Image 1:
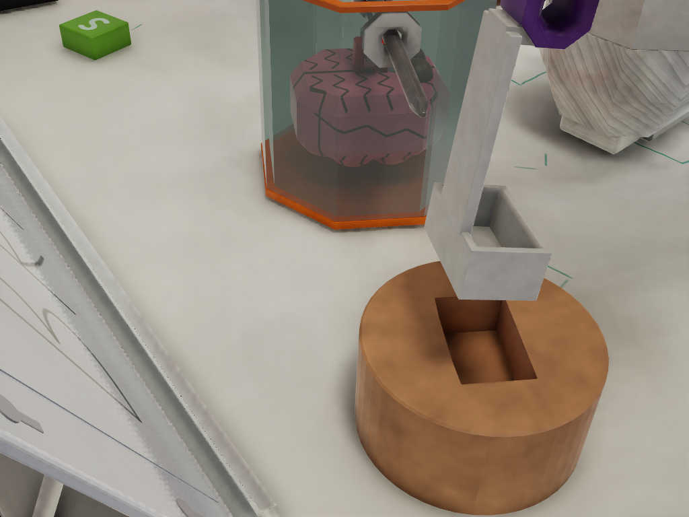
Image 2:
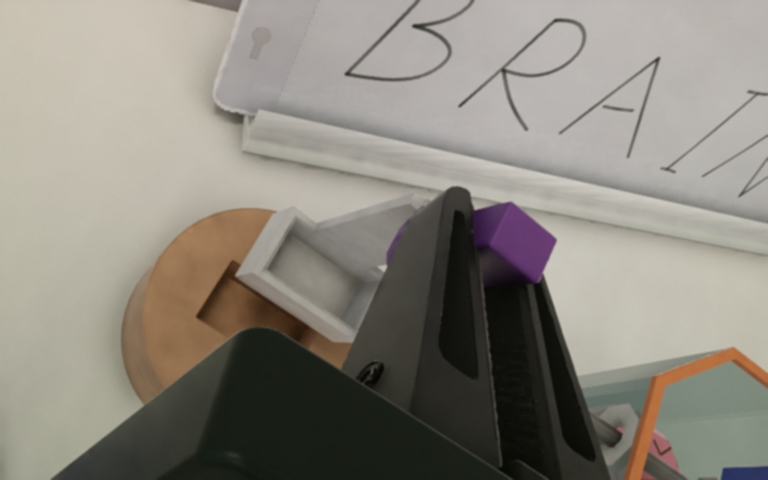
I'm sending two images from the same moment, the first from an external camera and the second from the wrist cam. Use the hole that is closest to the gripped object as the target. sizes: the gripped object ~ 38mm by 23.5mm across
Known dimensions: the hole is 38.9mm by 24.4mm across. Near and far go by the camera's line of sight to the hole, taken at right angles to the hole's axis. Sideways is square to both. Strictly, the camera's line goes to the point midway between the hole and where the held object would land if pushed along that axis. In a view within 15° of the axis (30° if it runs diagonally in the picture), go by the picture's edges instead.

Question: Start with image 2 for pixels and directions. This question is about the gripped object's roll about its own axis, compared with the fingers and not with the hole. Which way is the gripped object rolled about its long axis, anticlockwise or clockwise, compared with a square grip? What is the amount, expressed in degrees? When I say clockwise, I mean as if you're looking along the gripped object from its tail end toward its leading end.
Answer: 1° clockwise
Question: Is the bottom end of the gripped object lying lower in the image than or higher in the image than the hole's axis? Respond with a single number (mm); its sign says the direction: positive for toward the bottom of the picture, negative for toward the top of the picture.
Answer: -4.2
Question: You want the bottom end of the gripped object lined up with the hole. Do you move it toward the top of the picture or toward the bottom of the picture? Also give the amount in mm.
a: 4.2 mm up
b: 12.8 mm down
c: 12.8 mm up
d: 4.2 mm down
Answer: d
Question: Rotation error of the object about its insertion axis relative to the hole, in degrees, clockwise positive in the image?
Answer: -2
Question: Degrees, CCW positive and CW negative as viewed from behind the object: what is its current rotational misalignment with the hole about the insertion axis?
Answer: 2°
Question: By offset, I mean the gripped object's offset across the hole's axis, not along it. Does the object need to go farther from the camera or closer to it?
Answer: Closer to the camera, by 5.2 mm.
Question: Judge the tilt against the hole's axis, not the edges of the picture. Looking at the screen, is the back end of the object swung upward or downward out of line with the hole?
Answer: downward
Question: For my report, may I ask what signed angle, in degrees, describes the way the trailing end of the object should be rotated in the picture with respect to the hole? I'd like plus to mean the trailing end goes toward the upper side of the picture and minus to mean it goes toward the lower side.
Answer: +9°
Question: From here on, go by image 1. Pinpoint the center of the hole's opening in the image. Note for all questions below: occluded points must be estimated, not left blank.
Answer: [482, 336]
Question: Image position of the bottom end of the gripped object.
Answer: [477, 262]
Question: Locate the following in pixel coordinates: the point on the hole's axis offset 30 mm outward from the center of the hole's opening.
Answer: [496, 264]
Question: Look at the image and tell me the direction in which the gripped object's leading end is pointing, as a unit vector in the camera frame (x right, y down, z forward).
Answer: [-0.14, 0.84, 0.53]
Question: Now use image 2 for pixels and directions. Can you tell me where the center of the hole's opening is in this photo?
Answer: [262, 318]
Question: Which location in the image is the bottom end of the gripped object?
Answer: [303, 278]
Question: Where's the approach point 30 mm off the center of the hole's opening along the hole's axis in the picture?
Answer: [294, 300]
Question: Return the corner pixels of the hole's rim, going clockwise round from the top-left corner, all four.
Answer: [232, 257], [324, 319], [292, 379], [195, 316]
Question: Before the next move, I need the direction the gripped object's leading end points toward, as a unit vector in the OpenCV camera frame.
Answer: [-0.49, 0.11, 0.87]
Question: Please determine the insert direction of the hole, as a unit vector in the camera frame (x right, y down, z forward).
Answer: [-0.46, 0.27, 0.84]
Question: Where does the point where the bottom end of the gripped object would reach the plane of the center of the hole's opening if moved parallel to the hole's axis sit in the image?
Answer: [268, 300]
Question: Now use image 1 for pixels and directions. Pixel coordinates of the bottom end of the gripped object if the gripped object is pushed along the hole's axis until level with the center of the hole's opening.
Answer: [463, 340]
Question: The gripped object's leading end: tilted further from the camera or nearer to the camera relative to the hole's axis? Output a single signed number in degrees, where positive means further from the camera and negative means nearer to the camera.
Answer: -8
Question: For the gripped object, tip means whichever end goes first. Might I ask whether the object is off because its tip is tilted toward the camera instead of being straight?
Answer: Yes
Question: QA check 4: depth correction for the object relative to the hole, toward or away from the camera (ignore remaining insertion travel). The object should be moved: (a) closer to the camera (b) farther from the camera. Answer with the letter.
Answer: b
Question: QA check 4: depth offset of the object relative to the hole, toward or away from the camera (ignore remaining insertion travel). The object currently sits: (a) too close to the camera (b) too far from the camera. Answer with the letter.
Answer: a
